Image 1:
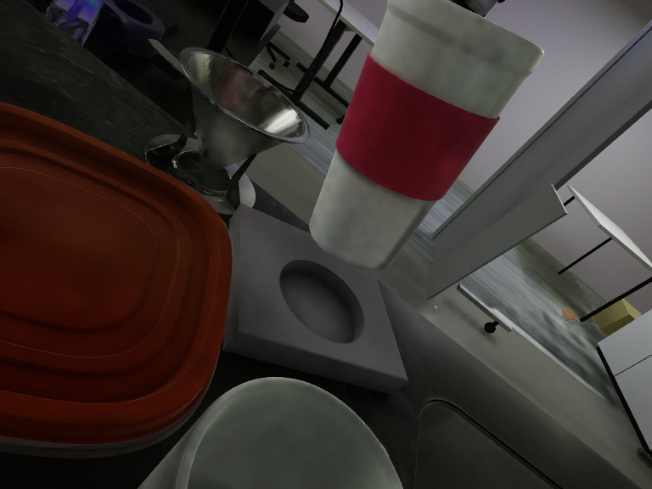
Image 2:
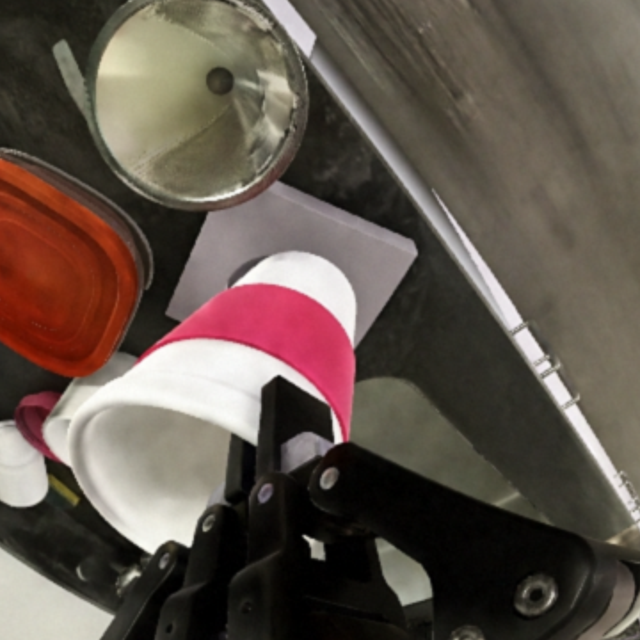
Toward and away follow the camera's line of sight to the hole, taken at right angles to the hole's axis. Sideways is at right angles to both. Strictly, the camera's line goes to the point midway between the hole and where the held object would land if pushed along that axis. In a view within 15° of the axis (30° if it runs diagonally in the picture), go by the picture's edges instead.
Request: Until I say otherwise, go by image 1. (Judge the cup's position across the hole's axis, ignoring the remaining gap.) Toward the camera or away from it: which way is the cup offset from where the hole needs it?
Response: Away
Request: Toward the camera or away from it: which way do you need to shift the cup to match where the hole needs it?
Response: Toward
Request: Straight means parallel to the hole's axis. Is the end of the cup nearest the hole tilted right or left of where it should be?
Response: right
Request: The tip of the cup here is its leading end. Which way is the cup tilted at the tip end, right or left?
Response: Right
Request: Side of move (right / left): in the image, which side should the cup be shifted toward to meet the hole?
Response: Right
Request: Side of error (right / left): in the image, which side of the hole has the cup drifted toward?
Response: Left
